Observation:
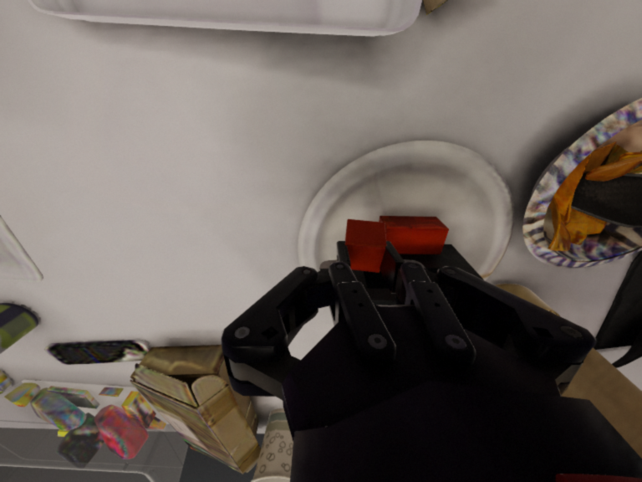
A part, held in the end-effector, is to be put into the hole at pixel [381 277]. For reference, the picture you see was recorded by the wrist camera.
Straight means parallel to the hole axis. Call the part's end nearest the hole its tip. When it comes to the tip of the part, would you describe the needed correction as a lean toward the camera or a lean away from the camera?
Toward

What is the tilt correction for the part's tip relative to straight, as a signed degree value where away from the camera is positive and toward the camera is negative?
-14.9°

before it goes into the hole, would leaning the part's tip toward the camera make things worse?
no

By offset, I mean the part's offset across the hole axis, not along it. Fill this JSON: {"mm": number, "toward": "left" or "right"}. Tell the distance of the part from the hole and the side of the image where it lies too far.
{"mm": 19.5, "toward": "left"}

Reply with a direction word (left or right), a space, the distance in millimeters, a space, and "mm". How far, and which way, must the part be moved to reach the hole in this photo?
right 19.5 mm

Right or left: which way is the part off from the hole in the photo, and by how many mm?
Left, 19.5 mm

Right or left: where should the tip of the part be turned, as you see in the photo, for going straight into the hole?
right

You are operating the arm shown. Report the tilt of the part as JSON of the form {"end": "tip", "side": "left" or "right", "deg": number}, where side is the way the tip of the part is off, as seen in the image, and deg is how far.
{"end": "tip", "side": "left", "deg": 4.3}

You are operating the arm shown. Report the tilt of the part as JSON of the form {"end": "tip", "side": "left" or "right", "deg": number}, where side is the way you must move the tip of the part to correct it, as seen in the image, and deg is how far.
{"end": "tip", "side": "right", "deg": 4.3}

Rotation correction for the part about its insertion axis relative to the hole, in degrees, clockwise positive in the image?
-6.7

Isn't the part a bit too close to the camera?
Yes

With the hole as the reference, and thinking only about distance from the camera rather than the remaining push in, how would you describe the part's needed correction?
Further from the camera

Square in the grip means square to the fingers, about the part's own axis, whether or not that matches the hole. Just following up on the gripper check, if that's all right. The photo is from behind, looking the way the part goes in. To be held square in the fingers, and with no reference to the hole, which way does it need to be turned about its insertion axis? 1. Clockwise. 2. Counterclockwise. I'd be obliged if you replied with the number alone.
2

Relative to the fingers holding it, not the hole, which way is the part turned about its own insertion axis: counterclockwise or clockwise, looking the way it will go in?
Clockwise
